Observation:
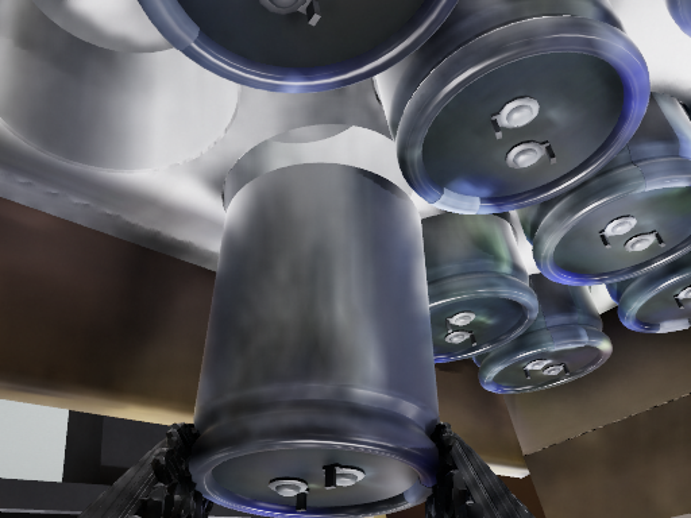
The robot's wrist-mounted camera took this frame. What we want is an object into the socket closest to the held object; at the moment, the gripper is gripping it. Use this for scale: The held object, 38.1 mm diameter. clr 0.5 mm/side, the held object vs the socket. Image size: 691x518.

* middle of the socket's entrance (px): (320, 195)
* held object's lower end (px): (323, 228)
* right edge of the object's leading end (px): (421, 224)
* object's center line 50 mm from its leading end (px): (315, 487)
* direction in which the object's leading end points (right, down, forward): [0.00, -0.80, 0.60]
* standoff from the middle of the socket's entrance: 10 mm
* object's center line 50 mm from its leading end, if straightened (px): (365, 490)
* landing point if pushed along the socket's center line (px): (317, 189)
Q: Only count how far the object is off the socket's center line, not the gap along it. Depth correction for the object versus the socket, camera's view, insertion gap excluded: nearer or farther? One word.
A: farther
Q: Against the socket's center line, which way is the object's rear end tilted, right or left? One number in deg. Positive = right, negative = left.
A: -8
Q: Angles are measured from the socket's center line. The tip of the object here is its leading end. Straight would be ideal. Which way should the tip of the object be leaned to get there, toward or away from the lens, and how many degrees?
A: Toward the lens, 5°
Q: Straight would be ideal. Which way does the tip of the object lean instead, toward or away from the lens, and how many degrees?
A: Away from the lens, 5°
